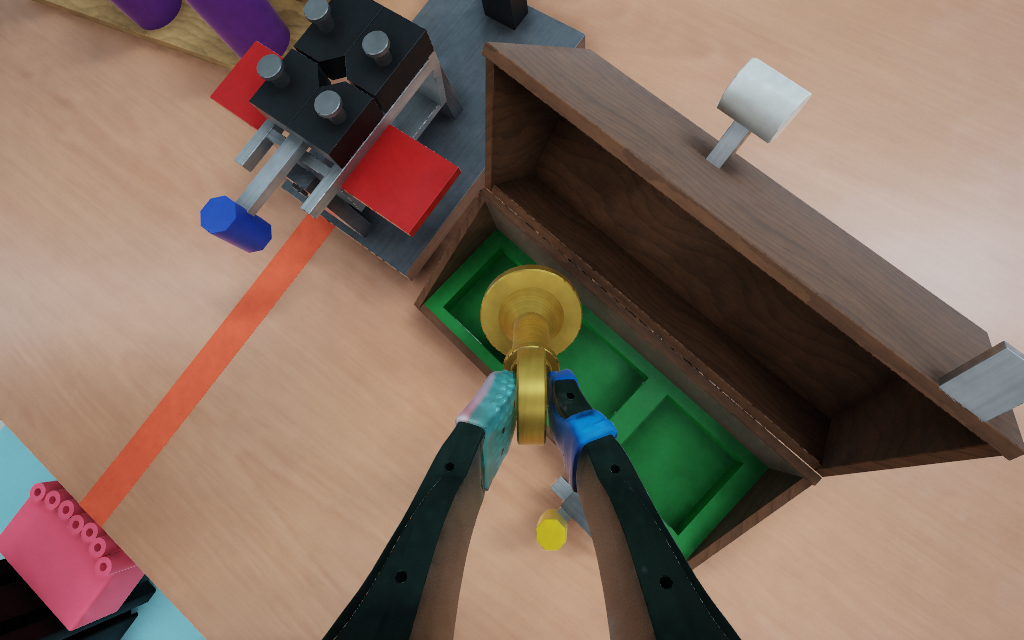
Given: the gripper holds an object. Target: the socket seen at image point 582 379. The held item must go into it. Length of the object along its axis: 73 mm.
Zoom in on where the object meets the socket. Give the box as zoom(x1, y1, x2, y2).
zoom(360, 20, 840, 500)
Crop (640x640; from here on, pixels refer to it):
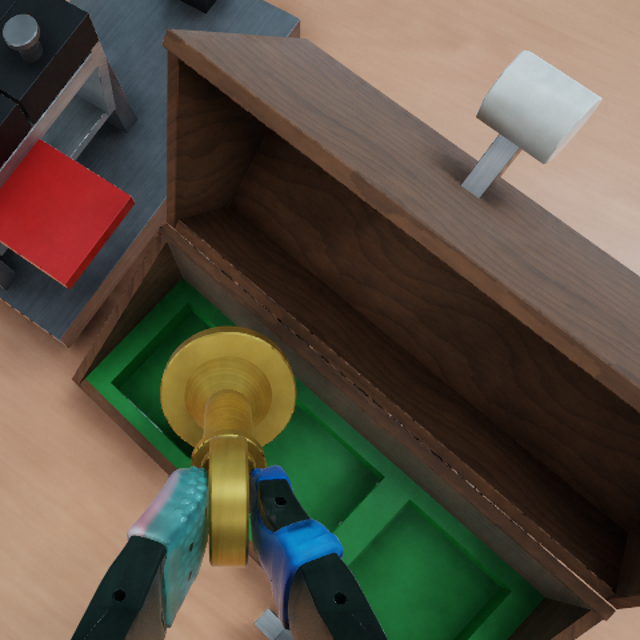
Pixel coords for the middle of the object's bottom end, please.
(228, 388)
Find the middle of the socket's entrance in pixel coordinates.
(296, 479)
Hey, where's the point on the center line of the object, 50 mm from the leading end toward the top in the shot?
(228, 478)
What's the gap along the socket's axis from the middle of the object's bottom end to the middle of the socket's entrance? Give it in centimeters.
Hard to tell when looking along the axis: about 2.80 to 5.20 cm. A look from the side would settle it.
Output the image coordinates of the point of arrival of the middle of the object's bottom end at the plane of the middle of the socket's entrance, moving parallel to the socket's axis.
(239, 413)
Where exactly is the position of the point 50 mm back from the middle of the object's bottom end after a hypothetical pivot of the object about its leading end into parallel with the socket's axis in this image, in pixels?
(206, 341)
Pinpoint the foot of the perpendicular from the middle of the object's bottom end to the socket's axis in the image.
(298, 468)
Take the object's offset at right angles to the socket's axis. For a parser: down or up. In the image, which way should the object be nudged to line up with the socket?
down
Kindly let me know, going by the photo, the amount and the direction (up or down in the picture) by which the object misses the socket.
Up, 24.2 mm
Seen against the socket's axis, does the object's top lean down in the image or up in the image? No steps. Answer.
Down
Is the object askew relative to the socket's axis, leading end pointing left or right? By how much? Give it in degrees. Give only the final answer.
Left, 4.3°
